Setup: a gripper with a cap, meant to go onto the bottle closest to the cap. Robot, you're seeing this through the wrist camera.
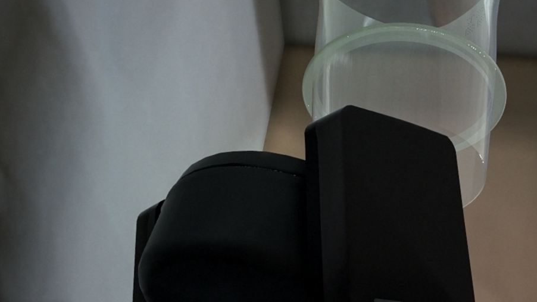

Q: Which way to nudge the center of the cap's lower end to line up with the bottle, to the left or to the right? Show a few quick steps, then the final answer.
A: Leading end at (296, 234), bottle at (397, 176)
Gap along the axis ≈ 18.8 mm
Pushed straight on, it lands at (311, 136)
Its miss has a component of 89.0 px to the left
Scale that way ≈ 5.83 px/mm
Offset = 89.0 / 5.83 = 15.3 mm
Answer: Right
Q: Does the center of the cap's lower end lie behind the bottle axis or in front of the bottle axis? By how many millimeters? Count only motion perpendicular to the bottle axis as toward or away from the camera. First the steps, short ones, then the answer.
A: Leading end at (296, 234), bottle at (397, 176)
Gap along the axis ≈ 18.8 mm
Pushed straight on, it lands at (311, 136)
Its miss has a component of 30.9 px toward the viewer
Scale that way ≈ 3.42 px/mm
Offset = 30.9 / 3.42 = 9.0 mm
Answer: 9.0 mm in front
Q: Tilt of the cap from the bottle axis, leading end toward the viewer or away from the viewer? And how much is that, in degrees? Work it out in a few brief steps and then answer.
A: Leading end at (296, 234)
10 mm back along its center line: (274, 292)
If it were straight, that would be at (287, 296)
The difference has a component of 1.0 px toward the viewer
At about 3.13 px/mm, that's 1.0 / 3.13 = 0.3 mm
Its rear end leans asin(0.3 / 10) = 2° that way, so its leading end points away from the viewer
Answer: 2° away
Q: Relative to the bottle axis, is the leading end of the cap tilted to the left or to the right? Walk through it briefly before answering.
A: Leading end at (296, 234)
10 mm back along its center line: (274, 292)
If it were straight, that would be at (287, 296)
The difference has a component of 13.0 px to the left
At about 6.96 px/mm, that's 13.0 / 6.96 = 1.9 mm
Its rear end leans asin(1.9 / 10) = 11° that way, so its leading end points to the right
Answer: Right
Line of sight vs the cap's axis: 60°
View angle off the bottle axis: 55°
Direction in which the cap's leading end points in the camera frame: [0.30, -0.70, 0.65]
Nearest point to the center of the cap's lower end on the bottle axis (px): (391, 274)
